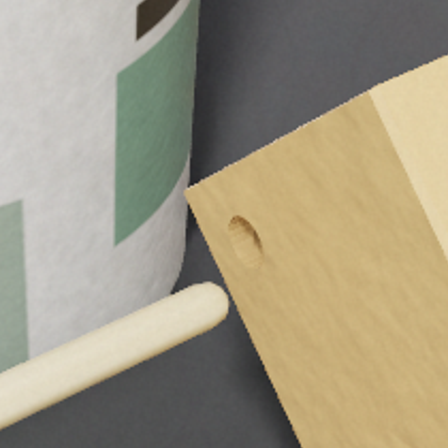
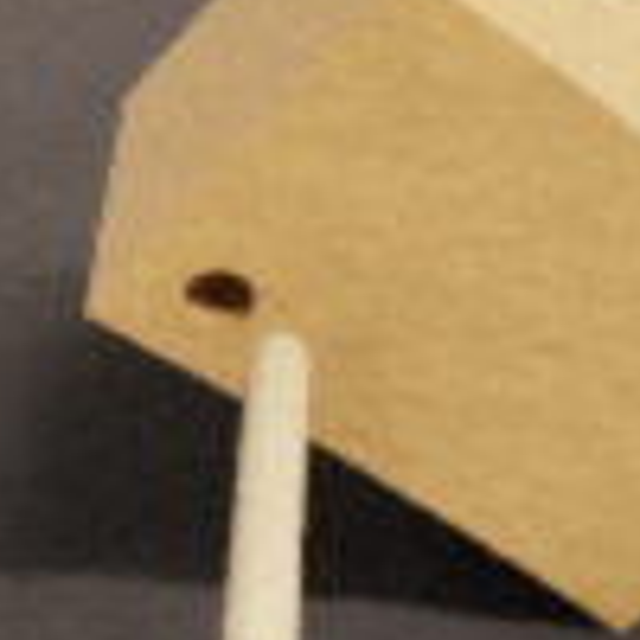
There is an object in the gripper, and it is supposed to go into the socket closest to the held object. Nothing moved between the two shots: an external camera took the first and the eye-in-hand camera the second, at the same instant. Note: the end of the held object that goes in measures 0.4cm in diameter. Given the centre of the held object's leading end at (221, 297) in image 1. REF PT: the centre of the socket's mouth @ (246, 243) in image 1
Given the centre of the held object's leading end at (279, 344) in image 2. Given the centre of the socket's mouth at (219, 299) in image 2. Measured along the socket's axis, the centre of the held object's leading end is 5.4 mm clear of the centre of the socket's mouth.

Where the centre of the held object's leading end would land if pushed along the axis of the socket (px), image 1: (276, 273)
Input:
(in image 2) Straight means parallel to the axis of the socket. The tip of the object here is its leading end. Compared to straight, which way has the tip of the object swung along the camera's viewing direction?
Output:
Toward the camera
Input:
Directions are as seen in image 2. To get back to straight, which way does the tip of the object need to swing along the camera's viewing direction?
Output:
Away from the camera
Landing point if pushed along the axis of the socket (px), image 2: (281, 299)
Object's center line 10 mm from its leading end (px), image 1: (117, 346)
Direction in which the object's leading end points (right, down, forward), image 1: [0.86, -0.37, 0.36]
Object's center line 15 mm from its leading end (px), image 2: (269, 493)
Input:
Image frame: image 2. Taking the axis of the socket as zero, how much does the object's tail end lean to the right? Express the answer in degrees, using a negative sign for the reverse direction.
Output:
-0.5
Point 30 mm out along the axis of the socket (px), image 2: (193, 593)
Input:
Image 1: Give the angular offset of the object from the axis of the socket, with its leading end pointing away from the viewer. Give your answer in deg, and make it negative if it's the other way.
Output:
-1.9
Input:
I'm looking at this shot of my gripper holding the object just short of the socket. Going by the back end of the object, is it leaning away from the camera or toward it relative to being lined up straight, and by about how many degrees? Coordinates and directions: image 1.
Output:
Away from the camera, 1.9°
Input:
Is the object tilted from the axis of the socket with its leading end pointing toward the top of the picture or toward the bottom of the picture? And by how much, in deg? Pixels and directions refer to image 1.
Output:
Up, 0.6°
